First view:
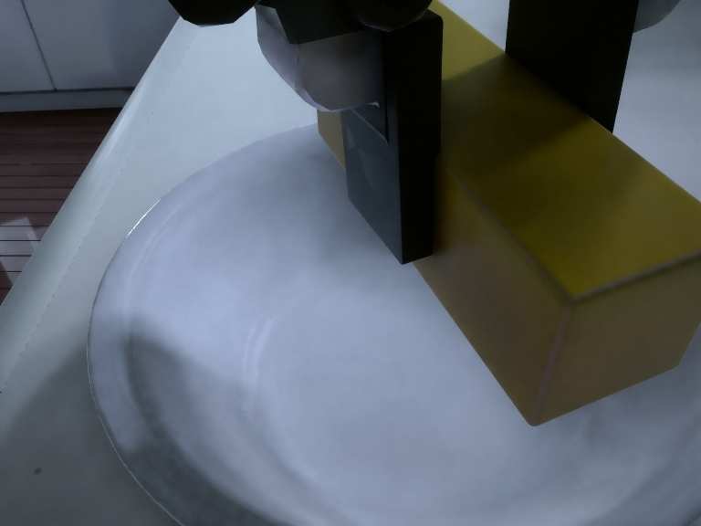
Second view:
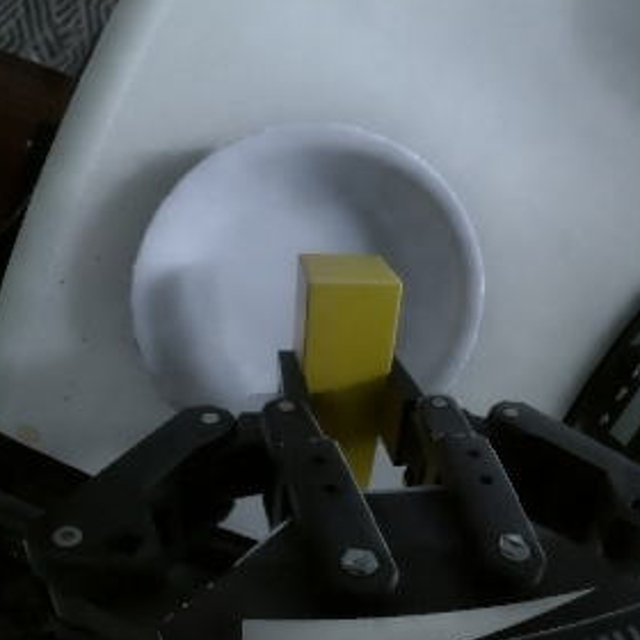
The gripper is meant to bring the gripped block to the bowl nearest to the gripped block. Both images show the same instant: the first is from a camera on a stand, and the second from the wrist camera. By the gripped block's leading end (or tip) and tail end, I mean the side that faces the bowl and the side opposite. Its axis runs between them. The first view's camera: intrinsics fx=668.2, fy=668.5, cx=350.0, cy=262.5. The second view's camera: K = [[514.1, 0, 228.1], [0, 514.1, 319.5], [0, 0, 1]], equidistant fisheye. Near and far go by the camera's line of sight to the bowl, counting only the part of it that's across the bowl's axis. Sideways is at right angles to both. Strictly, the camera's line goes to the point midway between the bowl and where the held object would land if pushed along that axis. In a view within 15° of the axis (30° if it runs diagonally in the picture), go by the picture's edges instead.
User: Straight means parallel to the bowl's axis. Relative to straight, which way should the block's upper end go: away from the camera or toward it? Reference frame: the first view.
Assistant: Its upper end should go away from the camera.

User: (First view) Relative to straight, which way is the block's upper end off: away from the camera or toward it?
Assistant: Its upper end is off toward the camera.

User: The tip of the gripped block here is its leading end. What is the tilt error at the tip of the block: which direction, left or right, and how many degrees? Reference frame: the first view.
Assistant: Left, 2°

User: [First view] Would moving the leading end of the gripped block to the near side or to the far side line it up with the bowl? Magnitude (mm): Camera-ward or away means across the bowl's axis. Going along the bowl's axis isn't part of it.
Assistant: 10 mm to the far side

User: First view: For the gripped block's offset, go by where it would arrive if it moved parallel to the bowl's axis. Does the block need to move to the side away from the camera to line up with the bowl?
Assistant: Yes
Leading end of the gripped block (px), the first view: [464, 229]
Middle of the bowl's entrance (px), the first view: [414, 268]
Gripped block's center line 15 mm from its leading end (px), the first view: [473, 162]
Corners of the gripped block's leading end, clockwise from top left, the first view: [316, 134], [424, 107], [680, 368], [530, 432]
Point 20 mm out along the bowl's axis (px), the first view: [416, 193]
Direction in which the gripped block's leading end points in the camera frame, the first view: [0.02, 0.72, 0.70]
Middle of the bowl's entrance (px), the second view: [315, 312]
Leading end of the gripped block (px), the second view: [329, 367]
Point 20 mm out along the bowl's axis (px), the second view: [323, 332]
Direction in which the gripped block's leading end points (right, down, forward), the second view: [0.01, -0.40, 0.92]
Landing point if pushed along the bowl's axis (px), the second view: [321, 344]
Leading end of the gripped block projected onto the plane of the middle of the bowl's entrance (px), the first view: [457, 303]
